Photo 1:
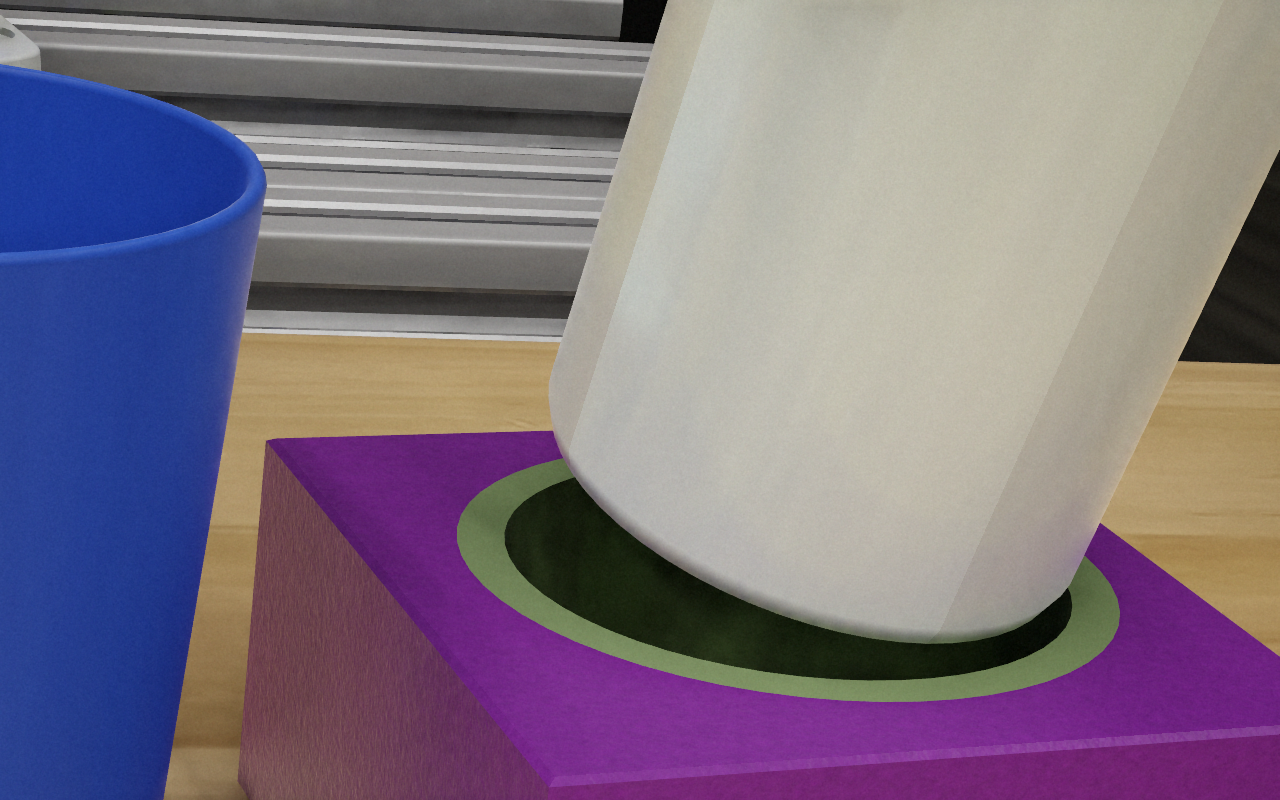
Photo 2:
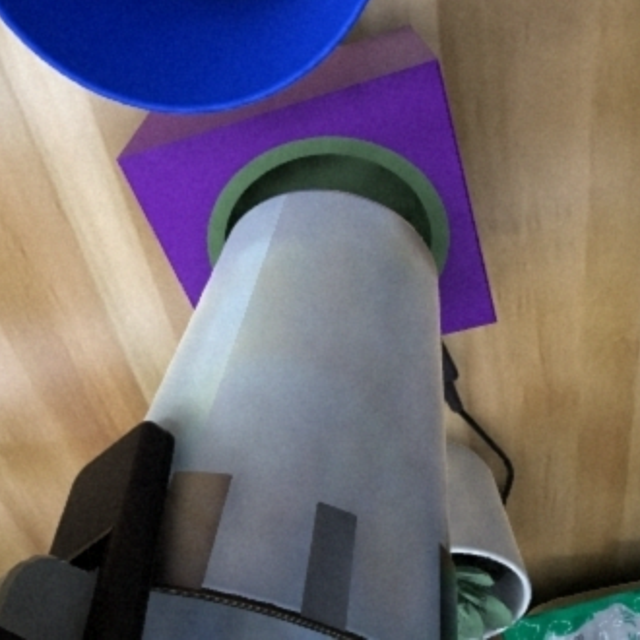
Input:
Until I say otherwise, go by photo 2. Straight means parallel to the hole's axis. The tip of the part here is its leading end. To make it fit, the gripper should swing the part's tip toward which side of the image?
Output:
Left
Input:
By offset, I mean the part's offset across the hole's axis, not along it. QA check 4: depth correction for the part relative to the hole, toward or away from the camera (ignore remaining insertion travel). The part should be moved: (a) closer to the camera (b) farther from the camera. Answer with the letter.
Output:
a
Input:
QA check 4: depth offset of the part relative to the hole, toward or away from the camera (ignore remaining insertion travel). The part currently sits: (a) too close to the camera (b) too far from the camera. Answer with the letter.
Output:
b
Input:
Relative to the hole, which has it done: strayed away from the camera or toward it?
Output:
away
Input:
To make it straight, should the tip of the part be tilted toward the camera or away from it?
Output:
The tip should be tilted 10° away from the camera.
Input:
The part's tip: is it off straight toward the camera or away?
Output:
Toward, by 10°.
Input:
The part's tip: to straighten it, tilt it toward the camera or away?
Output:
Away, by 10°.
